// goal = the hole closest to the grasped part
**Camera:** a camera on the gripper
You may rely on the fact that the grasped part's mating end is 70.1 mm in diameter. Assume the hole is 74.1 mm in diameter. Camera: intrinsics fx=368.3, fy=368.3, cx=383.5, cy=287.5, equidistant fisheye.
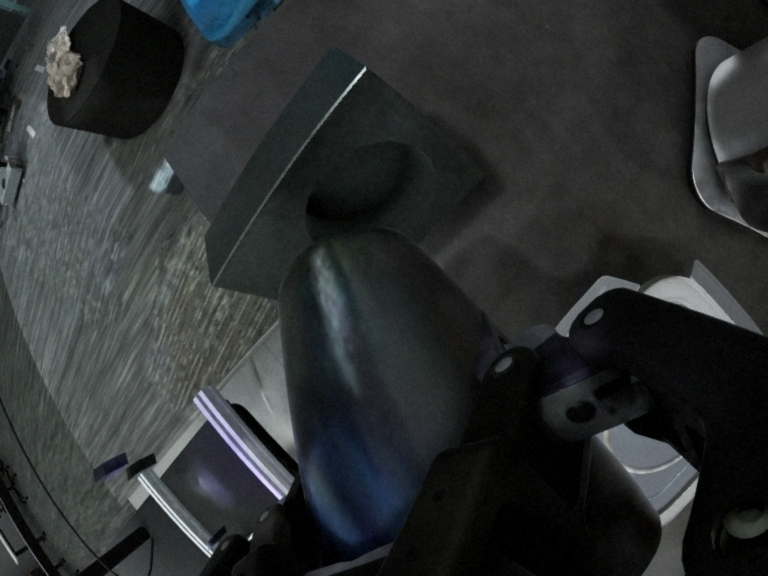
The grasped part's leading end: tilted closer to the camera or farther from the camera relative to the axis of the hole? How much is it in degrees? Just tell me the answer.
farther, 3°
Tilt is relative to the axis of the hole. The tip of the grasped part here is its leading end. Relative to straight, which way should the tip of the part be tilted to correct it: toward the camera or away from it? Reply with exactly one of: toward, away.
toward
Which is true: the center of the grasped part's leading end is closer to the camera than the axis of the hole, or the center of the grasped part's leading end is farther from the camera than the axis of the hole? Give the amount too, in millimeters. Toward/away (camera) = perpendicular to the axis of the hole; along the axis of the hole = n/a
closer, 16 mm
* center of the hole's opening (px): [374, 205]
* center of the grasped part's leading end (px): [351, 284]
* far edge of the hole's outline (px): [394, 245]
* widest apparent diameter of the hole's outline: 143 px
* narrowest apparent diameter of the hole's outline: 102 px
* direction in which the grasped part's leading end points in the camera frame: [-0.39, -0.70, 0.61]
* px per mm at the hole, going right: 1.9
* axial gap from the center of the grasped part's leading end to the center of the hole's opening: 49 mm
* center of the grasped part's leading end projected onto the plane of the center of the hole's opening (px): [315, 212]
